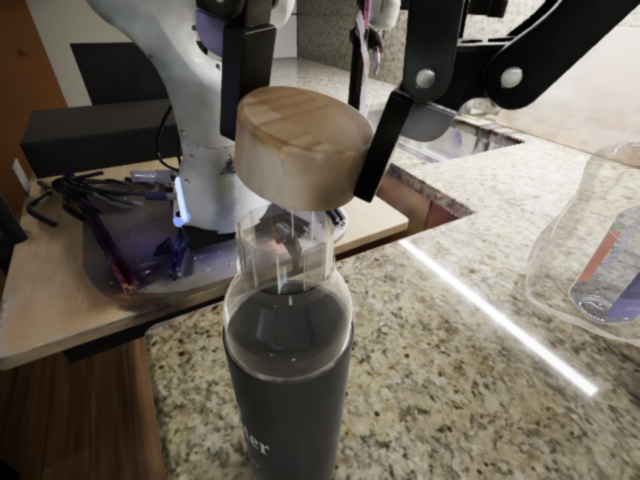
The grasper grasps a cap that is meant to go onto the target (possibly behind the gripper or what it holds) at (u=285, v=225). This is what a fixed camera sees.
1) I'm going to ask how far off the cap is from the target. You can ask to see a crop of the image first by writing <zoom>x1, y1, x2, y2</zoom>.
<zoom>170, 60, 410, 300</zoom>
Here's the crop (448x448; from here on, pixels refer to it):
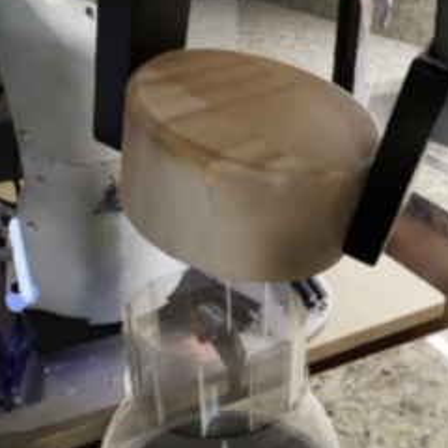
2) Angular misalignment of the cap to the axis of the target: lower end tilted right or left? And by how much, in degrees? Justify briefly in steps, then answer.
Lower end at (239, 207)
20 mm back along its center line: (259, 119)
If it were straight, that would be at (238, 110)
The difference has a component of 20.9 px right
At about 5.24 px/mm, that's 20.9 / 5.24 = 4.0 mm
Its top leans asin(4.0 / 20) = 12° that way, so its lower end points left
=> left, 12 deg
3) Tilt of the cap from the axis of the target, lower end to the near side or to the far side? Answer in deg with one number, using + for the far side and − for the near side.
+10
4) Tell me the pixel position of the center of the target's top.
(215, 308)
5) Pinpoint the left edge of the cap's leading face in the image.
(119, 187)
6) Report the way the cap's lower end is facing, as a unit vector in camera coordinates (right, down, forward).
[-0.24, 0.69, 0.68]
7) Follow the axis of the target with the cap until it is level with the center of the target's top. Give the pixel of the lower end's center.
(240, 308)
